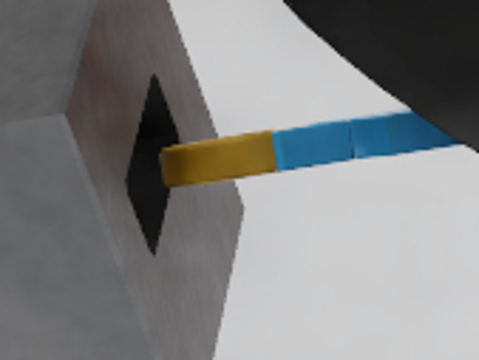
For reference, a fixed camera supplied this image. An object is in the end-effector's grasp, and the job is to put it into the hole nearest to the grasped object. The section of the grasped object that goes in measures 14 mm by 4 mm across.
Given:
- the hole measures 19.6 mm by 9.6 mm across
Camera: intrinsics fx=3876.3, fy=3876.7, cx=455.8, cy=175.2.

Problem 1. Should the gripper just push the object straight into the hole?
No. Roll the object 33° counterclockwise, as seen from its rear end. Then slide it straight in.
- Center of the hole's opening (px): x=153, y=163
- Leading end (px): x=169, y=167
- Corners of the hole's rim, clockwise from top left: x=153, y=67, x=181, y=142, x=153, y=261, x=124, y=185
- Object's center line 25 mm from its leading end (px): x=412, y=128
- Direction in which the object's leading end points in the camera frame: [-0.97, 0.15, 0.21]
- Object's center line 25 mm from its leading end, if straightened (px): x=411, y=127
